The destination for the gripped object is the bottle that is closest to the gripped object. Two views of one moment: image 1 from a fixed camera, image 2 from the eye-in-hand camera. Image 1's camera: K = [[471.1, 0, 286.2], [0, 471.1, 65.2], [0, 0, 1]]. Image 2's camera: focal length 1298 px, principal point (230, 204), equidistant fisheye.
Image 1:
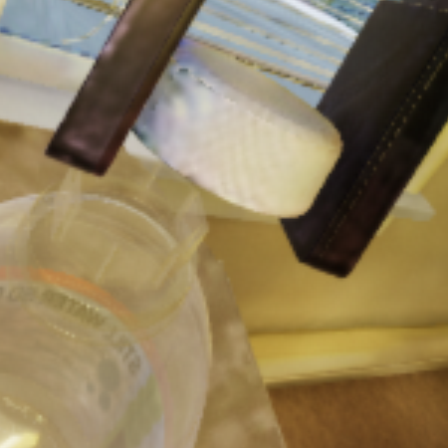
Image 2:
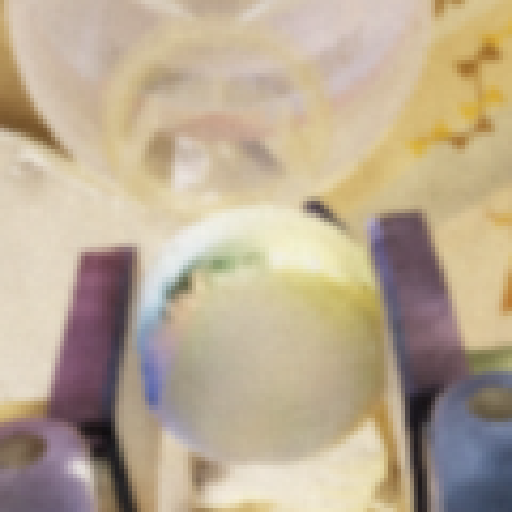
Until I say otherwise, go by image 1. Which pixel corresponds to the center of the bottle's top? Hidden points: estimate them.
(142, 197)

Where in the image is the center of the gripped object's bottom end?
(218, 151)

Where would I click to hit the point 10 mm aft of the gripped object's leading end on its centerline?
(255, 90)

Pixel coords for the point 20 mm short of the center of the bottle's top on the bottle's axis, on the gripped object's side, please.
(201, 98)

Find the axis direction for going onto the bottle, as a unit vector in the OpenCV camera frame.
[-0.52, 0.81, 0.27]

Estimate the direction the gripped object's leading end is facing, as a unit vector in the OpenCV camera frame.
[-0.51, 0.86, 0.08]

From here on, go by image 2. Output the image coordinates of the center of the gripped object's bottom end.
(261, 318)

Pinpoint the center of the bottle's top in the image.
(216, 183)

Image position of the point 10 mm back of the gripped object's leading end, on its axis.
(263, 366)

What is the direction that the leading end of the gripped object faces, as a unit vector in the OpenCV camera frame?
[0.00, -0.45, 0.89]

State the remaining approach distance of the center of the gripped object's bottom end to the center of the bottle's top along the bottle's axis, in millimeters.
17.1 mm

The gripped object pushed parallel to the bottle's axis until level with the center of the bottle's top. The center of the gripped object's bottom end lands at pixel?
(259, 225)

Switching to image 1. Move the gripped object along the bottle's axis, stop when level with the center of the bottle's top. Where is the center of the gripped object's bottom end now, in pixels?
(163, 238)

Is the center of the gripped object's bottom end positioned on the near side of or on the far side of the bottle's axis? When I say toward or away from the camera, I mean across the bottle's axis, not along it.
Near side

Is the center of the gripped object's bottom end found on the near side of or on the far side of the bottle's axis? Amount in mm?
5.8 mm to the near side

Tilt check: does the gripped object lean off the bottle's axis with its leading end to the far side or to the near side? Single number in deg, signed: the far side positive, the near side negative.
-11

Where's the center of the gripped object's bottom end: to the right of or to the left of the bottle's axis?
Right

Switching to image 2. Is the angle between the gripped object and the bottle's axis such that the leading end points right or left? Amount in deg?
1 deg left

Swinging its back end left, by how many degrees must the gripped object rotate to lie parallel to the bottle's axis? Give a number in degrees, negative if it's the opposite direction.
1
